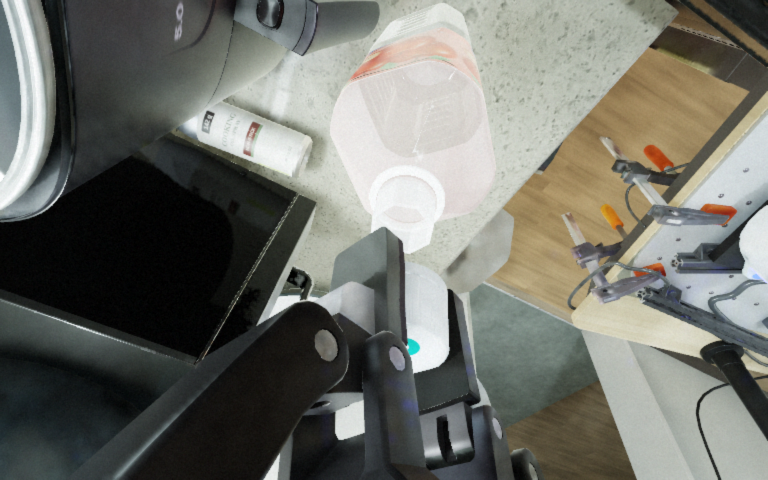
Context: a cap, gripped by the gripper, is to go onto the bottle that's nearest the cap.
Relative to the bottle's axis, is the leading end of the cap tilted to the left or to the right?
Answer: Left
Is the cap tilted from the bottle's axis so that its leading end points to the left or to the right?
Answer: Left
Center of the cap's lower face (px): (399, 292)
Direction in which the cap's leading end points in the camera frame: [0.10, -0.70, 0.71]
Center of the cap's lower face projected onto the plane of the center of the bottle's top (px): (405, 237)
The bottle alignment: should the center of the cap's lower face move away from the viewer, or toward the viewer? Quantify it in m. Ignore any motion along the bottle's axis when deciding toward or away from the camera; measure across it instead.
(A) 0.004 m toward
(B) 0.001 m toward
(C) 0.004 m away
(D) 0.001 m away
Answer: A
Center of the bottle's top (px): (401, 229)
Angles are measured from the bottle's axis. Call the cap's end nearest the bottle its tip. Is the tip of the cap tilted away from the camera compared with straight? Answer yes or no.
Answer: no
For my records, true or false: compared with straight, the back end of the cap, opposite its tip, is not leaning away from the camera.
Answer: False
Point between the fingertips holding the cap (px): (401, 277)
